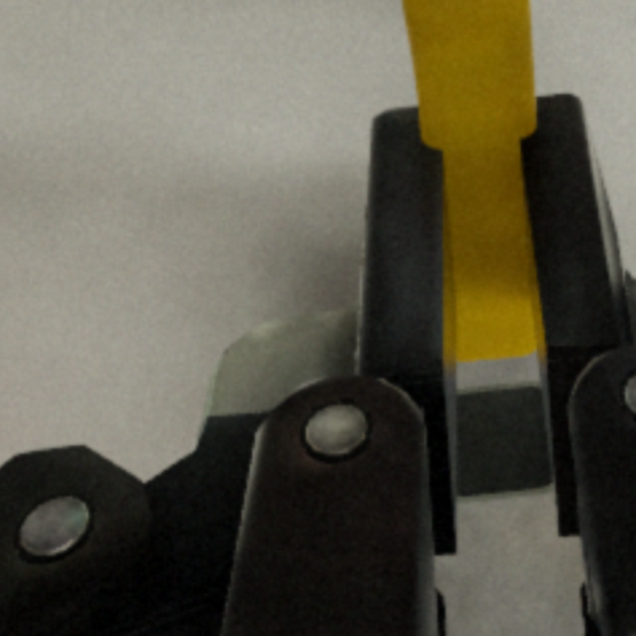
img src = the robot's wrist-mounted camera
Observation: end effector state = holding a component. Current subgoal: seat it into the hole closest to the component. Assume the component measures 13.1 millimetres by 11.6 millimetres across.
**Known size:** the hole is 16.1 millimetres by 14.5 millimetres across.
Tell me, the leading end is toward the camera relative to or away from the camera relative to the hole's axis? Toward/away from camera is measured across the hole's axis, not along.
toward
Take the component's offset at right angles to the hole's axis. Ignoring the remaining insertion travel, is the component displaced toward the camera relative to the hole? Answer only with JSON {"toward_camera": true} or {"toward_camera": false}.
{"toward_camera": true}
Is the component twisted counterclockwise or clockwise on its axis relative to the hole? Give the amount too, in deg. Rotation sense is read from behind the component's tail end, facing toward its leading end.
clockwise, 2°
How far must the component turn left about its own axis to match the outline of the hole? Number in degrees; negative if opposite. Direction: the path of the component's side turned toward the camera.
-2
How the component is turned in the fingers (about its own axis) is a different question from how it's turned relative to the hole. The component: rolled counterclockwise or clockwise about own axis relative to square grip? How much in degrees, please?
clockwise, 2°
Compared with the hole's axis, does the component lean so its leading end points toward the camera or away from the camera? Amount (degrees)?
away, 3°
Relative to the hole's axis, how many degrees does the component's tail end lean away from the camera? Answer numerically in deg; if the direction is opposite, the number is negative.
-3
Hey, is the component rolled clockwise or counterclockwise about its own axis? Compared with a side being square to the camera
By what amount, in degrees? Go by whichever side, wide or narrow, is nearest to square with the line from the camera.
clockwise, 2°
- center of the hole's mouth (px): (498, 439)
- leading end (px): (493, 328)
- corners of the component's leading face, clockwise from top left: (447, 292), (535, 285), (541, 365), (447, 373)
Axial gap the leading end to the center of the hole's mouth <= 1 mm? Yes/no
no
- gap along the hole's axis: 24.9 mm
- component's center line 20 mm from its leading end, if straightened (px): (484, 185)
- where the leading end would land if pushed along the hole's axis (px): (502, 480)
